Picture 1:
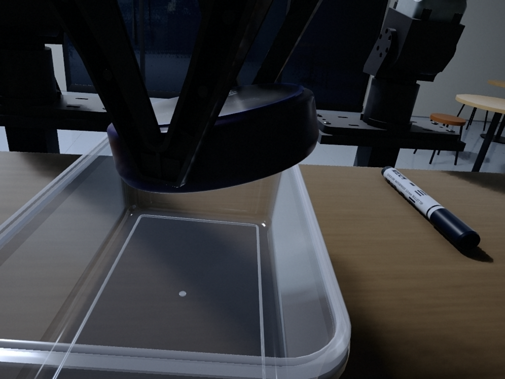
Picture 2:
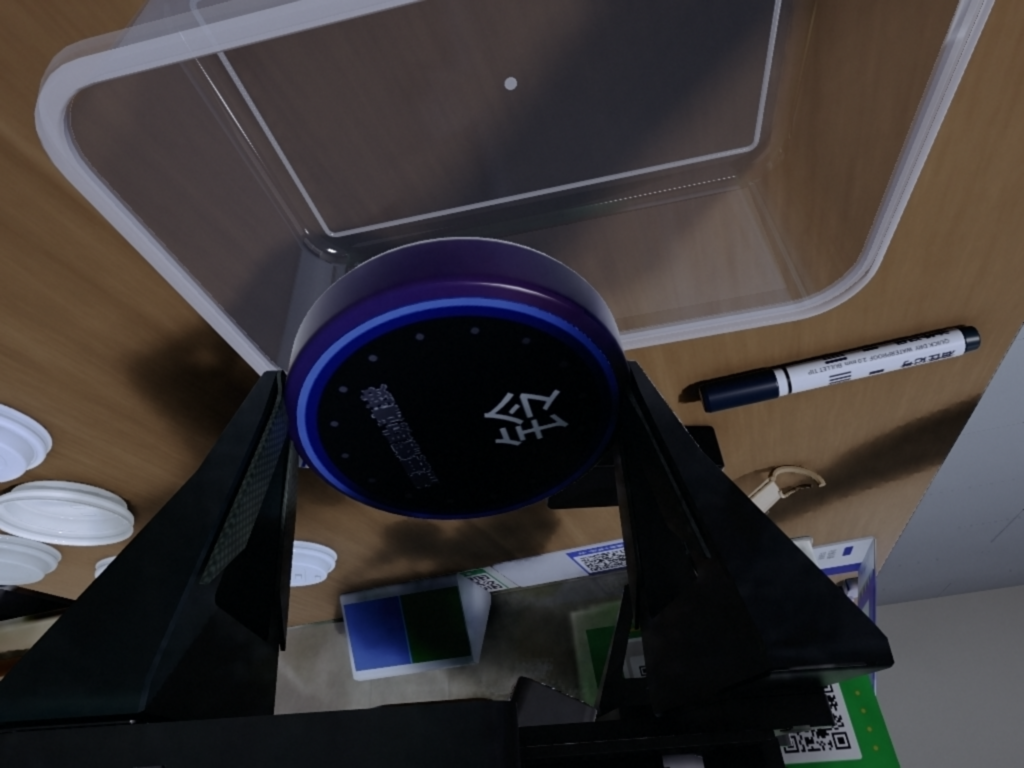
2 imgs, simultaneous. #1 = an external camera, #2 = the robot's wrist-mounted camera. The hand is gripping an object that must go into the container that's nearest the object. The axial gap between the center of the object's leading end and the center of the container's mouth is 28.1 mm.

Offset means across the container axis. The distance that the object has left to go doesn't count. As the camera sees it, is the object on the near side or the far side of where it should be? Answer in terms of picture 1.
the near side

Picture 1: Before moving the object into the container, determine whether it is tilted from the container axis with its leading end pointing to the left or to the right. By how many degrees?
Right, 14.4°

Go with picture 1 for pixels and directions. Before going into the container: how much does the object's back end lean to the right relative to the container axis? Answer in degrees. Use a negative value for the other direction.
-14.4

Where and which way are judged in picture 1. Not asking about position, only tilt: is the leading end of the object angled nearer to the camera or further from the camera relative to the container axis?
Nearer

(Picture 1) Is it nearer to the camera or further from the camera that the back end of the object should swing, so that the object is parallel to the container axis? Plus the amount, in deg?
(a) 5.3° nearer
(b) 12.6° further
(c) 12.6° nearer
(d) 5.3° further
a

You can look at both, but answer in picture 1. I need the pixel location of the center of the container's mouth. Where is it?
(186, 187)

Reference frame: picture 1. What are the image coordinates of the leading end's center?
(220, 153)

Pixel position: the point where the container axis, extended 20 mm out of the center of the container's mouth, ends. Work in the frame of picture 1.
(187, 149)

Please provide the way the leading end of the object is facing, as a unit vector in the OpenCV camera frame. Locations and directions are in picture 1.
[0.15, 0.92, 0.37]

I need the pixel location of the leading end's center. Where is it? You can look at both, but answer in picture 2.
(459, 368)

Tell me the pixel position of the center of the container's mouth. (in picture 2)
(529, 229)

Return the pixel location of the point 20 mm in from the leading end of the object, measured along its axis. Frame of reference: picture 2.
(461, 422)

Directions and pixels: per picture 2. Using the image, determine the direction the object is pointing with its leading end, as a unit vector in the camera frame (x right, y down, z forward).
[-0.09, -0.66, 0.75]

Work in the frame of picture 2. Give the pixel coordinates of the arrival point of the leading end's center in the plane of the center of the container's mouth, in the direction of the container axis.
(456, 288)

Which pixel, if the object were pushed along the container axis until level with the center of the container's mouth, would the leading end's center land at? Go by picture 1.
(215, 214)
